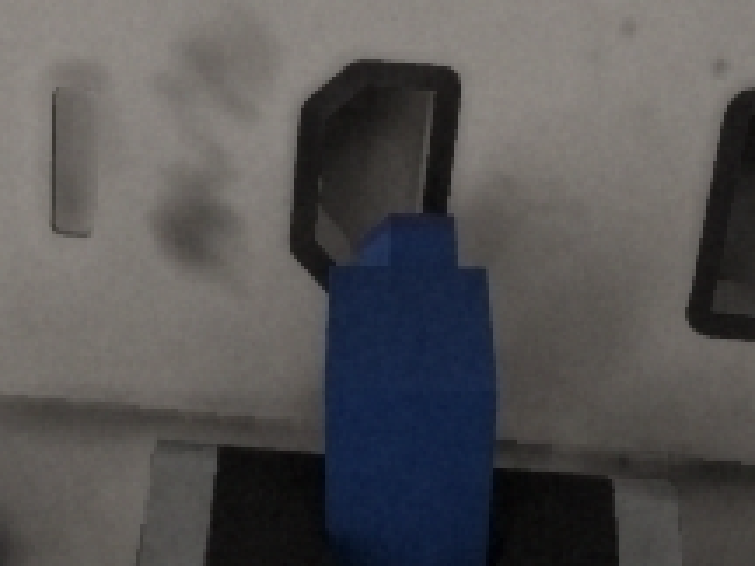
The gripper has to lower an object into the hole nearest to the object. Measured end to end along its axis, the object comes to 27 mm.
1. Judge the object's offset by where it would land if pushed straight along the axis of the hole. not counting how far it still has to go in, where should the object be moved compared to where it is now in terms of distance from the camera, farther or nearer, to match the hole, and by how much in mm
nearer, 6 mm

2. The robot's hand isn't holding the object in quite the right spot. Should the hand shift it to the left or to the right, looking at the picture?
It should shift it to the left.

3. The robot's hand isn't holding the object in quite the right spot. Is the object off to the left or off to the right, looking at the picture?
It's off to the right.

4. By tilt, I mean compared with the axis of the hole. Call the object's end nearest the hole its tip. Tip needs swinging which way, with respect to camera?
Away from the camera.
